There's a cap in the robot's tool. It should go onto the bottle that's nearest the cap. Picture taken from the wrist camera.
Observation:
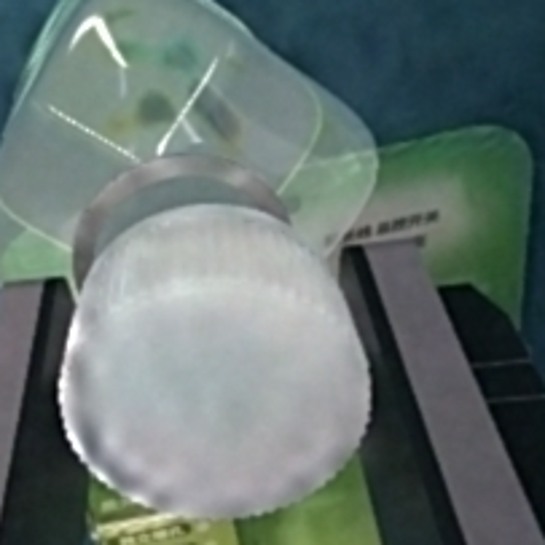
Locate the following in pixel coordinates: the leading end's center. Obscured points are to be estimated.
(207, 324)
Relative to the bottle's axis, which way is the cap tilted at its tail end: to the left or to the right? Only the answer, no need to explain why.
left
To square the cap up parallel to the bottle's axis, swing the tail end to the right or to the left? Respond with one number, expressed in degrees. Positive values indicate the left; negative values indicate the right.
-7
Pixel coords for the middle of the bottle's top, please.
(184, 263)
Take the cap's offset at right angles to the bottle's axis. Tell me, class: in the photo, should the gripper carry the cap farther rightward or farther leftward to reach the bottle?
It should carry it farther leftward.
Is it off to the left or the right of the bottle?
right
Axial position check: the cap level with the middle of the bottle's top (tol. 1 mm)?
no
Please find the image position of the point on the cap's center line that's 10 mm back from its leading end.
(210, 372)
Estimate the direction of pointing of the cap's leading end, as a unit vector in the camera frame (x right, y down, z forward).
[0.08, -0.51, 0.85]
